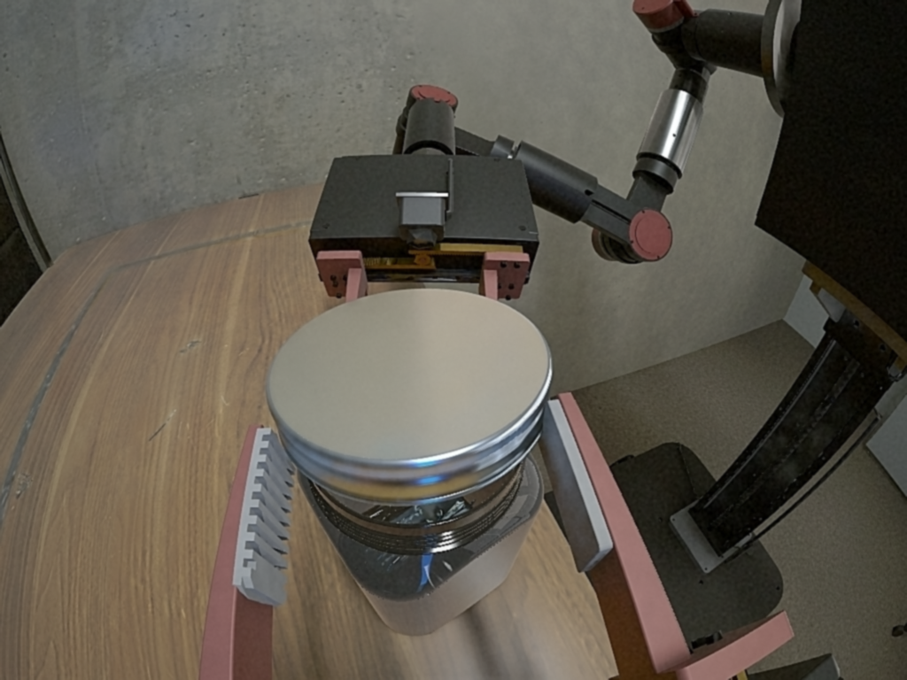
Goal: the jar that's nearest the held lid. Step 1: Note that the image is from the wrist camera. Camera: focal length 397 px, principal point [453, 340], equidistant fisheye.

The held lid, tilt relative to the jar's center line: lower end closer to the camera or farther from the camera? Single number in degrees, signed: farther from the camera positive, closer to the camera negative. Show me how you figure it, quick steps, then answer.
Lower end at [411, 393]
10 mm back along its center line: [408, 367]
If it were straight, that would be at [410, 370]
The difference has a component of 2.8 px farther from the camera
At about 2.39 px/mm, that's 2.8 / 2.39 = 1.2 mm
Its top leans asin(1.2 / 10) = 7° that way, so its lower end points closer to the camera
Answer: -7

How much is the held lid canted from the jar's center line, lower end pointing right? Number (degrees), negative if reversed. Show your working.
Lower end at [411, 393]
10 mm back along its center line: [408, 367]
If it were straight, that would be at [410, 370]
The difference has a component of 1.9 px left
At about 3.46 px/mm, that's 1.9 / 3.46 = 0.5 mm
Its top leans asin(0.5 / 10) = 3° that way, so its lower end points right
Answer: 3

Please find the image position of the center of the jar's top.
[412, 421]

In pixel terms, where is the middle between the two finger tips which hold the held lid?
[411, 437]

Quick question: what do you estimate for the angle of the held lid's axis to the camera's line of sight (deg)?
50 deg

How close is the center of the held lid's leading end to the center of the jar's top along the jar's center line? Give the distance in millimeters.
14.0 mm

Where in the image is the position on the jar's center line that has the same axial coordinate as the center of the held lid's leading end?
[410, 393]

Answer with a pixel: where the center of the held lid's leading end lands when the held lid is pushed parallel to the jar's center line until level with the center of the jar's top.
[413, 422]
